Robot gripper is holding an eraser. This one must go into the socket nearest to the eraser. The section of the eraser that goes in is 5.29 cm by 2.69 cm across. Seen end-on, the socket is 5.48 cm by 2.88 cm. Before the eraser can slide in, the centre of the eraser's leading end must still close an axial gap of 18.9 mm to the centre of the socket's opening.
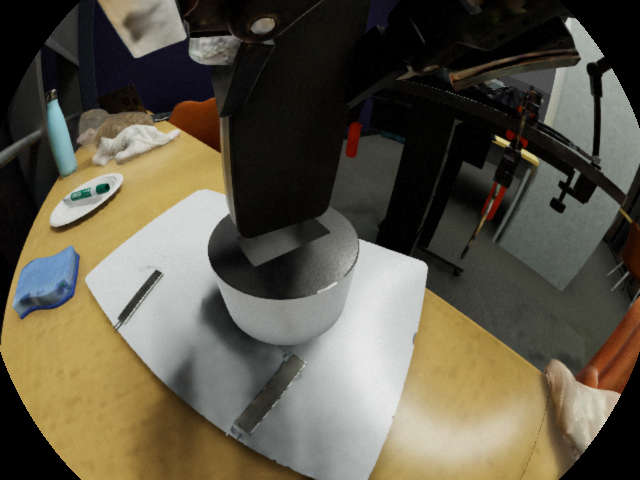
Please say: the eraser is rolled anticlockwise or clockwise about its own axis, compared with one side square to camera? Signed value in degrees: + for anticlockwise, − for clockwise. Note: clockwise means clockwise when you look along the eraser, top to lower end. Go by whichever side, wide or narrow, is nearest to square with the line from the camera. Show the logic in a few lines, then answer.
Across its lower end, its midline runs from (237, 225) to (312, 203)
Square to the camera, that would run from (235, 212) to (318, 214)
So it's rolled about 27° anticlockwise
Final answer: +27
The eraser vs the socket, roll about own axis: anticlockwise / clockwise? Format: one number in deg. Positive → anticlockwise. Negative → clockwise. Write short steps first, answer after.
Across its lower end, its midline runs from (237, 225) to (312, 203)
Matched to the socket, that would run from (238, 227) to (310, 202)
So it's rolled about 4° clockwise
Final answer: -4
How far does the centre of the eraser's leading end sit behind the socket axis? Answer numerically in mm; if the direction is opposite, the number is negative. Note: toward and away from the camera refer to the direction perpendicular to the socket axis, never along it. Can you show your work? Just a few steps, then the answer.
Lower end at (277, 213), socket at (283, 235)
Gap along the axis ≈ 18.9 mm
Pushed straight in, it lands at (278, 239)
Its miss has a component of 3.9 px toward the viewer
Scale that way ≈ 1.05 px/mm
Offset = 3.9 / 1.05 = 3.7 mm
Final answer: -3.7
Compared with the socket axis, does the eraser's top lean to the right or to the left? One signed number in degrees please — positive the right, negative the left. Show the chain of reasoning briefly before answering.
Lower end at (277, 213)
50 mm back along its center line: (281, 125)
If it were straight, that would be at (275, 123)
The difference has a component of 6.3 px to the right
At about 2.24 px/mm, that's 6.3 / 2.24 = 2.8 mm
Its top leans asin(2.8 / 50) = 3° that way, so its lower end points to the left
Final answer: +3
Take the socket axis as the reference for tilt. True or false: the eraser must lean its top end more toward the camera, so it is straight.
False
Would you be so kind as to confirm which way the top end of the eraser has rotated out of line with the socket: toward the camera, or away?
Toward
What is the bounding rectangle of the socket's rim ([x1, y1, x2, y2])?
[233, 211, 331, 267]
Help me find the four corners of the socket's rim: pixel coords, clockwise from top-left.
(233, 238), (305, 211), (331, 232), (254, 267)
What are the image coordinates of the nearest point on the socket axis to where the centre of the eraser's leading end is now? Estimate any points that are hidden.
(282, 209)
